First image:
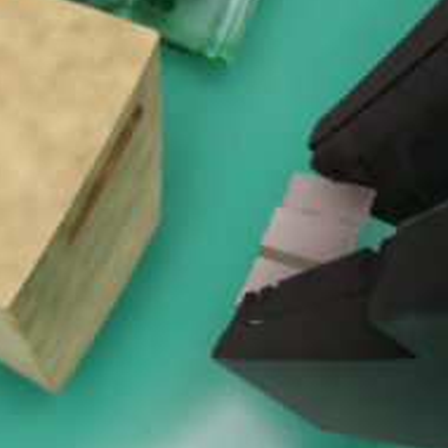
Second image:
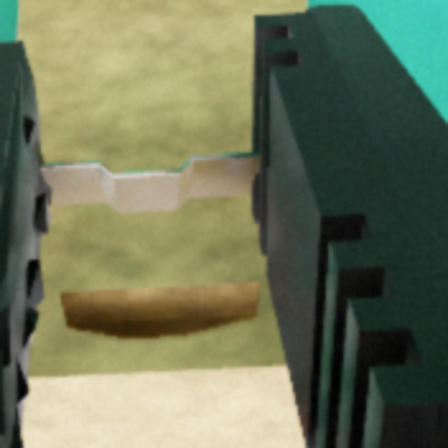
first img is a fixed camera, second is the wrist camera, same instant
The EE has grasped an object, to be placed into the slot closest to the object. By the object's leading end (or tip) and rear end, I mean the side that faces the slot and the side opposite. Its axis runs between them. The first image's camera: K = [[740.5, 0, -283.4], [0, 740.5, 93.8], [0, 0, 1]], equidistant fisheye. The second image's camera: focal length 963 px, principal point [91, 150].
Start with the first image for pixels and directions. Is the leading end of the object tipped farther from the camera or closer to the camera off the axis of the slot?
Farther

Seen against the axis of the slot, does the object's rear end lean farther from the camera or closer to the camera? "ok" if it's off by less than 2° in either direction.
Closer

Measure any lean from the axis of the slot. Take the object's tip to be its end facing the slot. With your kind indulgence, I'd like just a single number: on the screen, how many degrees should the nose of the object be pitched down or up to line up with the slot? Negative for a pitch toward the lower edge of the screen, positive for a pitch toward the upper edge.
+7.8°

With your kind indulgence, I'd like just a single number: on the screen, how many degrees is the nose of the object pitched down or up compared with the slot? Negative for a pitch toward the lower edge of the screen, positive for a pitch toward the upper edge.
-7.8°

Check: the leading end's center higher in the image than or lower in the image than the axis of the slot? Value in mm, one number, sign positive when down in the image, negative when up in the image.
-0.5

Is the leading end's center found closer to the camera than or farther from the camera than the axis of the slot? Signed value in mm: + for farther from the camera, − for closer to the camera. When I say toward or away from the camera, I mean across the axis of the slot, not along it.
-1.6

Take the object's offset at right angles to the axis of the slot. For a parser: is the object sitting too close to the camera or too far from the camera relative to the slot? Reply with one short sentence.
It is too close to the camera.

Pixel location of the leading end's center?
[268, 238]

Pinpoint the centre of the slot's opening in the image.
[107, 169]

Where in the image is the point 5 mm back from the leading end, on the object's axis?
[307, 250]

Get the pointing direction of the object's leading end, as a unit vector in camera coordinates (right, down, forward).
[-0.39, -0.12, 0.91]

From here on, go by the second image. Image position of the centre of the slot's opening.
[161, 311]

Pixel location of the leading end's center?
[156, 191]

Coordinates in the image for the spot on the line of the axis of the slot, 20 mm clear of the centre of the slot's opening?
[154, 181]

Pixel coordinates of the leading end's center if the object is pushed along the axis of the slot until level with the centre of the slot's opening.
[163, 326]

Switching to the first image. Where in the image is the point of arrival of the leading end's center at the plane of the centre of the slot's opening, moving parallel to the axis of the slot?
[106, 163]

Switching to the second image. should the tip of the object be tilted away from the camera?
no

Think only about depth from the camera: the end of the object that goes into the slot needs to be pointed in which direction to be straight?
Toward the camera
